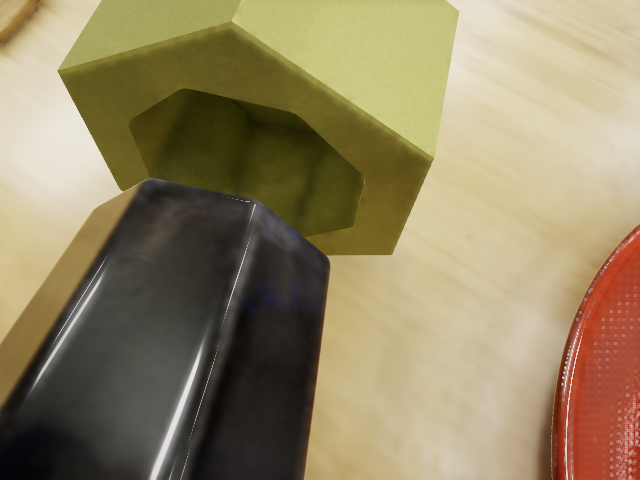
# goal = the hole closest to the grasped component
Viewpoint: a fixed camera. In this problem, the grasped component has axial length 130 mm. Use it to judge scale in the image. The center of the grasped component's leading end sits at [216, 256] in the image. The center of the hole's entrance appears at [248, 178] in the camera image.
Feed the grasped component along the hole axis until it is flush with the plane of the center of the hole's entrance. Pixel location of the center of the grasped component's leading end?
[249, 165]

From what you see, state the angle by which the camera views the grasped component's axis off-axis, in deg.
62°

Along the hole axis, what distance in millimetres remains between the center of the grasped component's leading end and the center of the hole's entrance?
25.0 mm

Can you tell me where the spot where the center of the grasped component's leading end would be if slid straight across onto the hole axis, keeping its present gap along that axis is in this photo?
[216, 266]

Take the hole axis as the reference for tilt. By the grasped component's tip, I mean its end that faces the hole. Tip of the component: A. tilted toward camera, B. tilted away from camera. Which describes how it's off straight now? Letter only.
B

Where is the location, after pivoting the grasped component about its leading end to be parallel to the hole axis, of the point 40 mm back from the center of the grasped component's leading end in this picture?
[147, 445]

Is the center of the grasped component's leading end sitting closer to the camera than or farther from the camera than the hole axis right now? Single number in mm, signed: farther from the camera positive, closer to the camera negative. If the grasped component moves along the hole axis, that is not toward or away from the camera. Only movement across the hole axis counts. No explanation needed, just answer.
-5.8

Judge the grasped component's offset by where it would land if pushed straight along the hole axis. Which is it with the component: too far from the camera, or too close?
Too close to the camera, 5.8 mm.

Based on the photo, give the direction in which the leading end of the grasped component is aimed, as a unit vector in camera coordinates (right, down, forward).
[0.20, -0.81, 0.55]

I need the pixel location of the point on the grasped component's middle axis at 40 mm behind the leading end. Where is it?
[148, 443]
